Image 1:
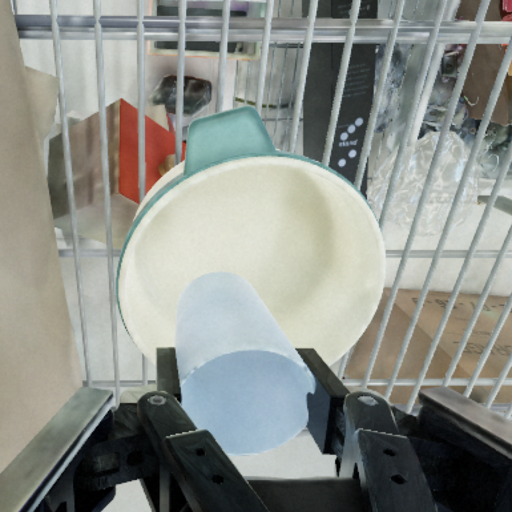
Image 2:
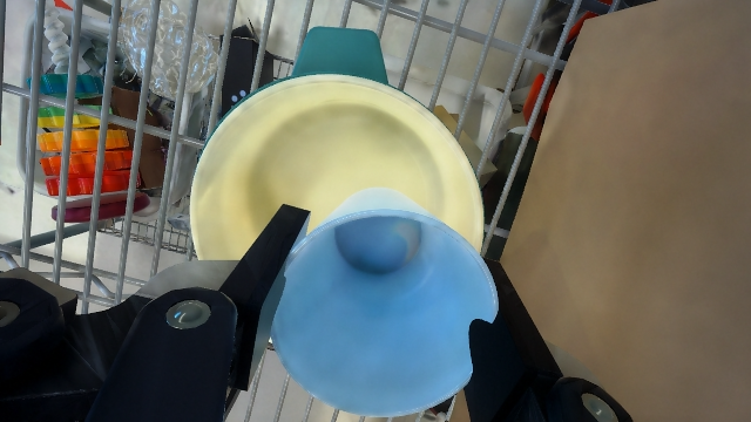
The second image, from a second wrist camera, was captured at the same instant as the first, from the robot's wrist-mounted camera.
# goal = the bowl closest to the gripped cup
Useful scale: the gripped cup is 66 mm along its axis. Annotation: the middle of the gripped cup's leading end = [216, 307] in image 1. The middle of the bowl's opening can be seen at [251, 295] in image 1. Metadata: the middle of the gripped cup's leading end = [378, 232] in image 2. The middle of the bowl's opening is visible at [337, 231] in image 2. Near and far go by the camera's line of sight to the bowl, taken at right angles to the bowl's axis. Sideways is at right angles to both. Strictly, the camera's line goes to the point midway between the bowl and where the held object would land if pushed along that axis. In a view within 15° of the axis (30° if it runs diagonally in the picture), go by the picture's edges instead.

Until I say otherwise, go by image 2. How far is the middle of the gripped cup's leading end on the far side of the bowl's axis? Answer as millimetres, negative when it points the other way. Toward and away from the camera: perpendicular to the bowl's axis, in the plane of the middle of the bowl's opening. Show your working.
Image 2: leading end at [378, 232], bowl at [337, 231]
Image 1: leading end at [216, 307], bowl at [251, 295]
Let g be the gap along the axis, d the offset away from image 2's camera, and s the offset to the right in image 2
s ≈ 16.9 mm
In image 2 it looks -5.8 mm out along the axis: 0.31 g + 0.93 d - 0.19 s = -5.8
In image 1 it looks -1.3 mm out along the axis: 0.53 g - 0.79 d - 0.3 s = -1.3
Solving: g = 2.0 mm, d = -3.4 mm
=> -3.4

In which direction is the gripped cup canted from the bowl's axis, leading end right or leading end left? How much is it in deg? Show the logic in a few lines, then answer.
Leading end at [378, 232]
50 mm back along its center line: [381, 287]
If it were straight, that would be at [380, 286]
The difference has a component of 0.8 px right
At about 3.79 px/mm, that's 0.8 / 3.79 = 0.2 mm
Its back end leans asin(0.2 / 50) = 0° that way
=> 0°
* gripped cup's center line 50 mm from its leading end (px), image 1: [235, 375]
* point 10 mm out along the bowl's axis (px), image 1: [256, 305]
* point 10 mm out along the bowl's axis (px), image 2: [334, 238]
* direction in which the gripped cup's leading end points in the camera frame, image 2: [-0.01, -0.22, 0.97]
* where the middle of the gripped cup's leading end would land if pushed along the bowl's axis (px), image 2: [378, 230]
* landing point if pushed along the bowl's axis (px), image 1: [216, 304]
